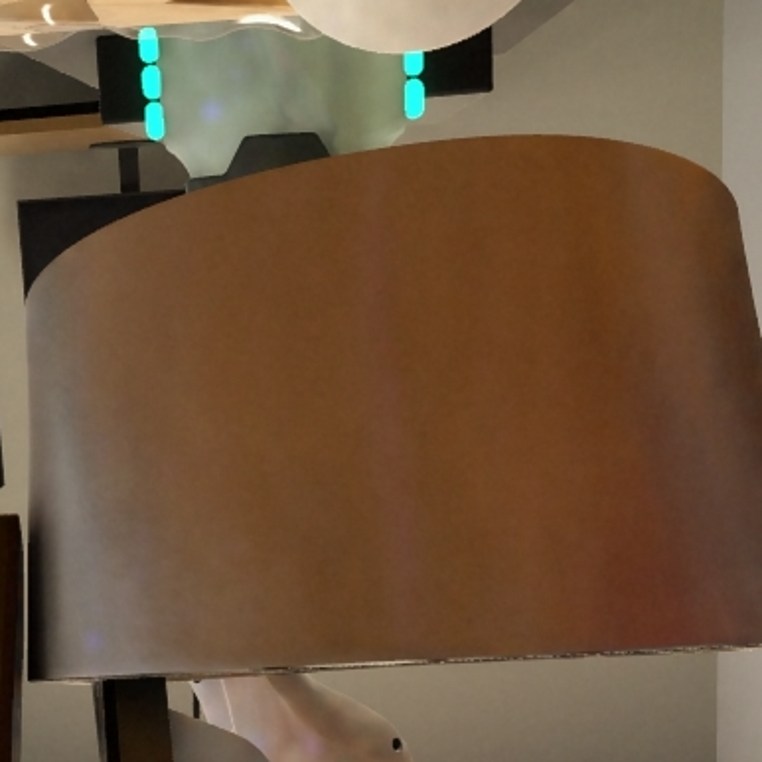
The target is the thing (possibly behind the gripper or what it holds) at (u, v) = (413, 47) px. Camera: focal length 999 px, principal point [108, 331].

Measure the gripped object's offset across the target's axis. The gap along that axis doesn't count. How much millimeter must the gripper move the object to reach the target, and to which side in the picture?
8.7 mm to the right
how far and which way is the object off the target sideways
8.7 mm left
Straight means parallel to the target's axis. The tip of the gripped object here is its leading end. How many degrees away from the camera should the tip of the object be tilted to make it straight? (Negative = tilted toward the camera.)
-26°
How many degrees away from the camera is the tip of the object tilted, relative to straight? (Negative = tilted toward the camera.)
26°
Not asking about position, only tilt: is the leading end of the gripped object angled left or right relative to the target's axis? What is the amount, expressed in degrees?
Left, 6 degrees
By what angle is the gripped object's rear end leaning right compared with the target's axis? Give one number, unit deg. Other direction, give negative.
6
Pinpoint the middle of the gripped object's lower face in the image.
[355, 302]
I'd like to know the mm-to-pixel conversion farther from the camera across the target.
1.0
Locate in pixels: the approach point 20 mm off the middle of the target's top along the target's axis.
[418, 199]
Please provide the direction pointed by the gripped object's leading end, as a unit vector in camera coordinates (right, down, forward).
[-0.06, -0.94, 0.33]
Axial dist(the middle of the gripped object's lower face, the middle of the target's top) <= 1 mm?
No
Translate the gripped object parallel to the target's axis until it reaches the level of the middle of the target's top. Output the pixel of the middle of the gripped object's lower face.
[346, 54]
